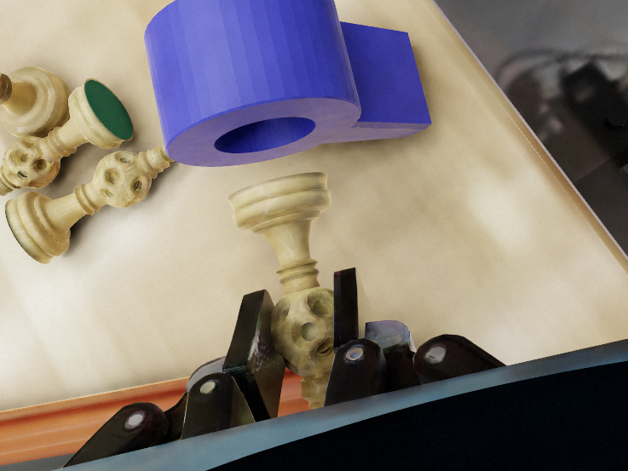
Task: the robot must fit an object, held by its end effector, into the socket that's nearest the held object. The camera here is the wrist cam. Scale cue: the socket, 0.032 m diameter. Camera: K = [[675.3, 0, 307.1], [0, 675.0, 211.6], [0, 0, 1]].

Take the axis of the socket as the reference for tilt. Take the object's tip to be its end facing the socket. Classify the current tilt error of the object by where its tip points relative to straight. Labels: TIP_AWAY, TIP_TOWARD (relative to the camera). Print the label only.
TIP_TOWARD

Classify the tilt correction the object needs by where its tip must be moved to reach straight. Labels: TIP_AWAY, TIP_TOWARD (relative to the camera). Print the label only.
TIP_AWAY

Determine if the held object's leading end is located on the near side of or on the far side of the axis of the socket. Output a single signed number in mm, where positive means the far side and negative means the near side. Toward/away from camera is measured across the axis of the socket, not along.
-1.7

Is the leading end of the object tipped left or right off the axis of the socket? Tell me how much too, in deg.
left, 1°

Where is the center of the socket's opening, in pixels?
[265, 136]

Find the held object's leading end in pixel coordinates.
[277, 187]

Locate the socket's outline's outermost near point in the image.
[261, 120]

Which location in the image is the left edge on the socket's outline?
[214, 147]

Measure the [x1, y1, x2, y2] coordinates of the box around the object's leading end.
[226, 172, 327, 202]

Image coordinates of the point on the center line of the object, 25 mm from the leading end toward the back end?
[297, 268]

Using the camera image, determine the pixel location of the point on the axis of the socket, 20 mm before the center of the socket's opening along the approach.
[279, 198]

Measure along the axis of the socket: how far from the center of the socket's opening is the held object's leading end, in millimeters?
17.2 mm

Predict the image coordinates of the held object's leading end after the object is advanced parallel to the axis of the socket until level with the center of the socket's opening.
[265, 134]

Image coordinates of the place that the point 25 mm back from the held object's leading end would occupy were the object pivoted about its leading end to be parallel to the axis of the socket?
[295, 268]
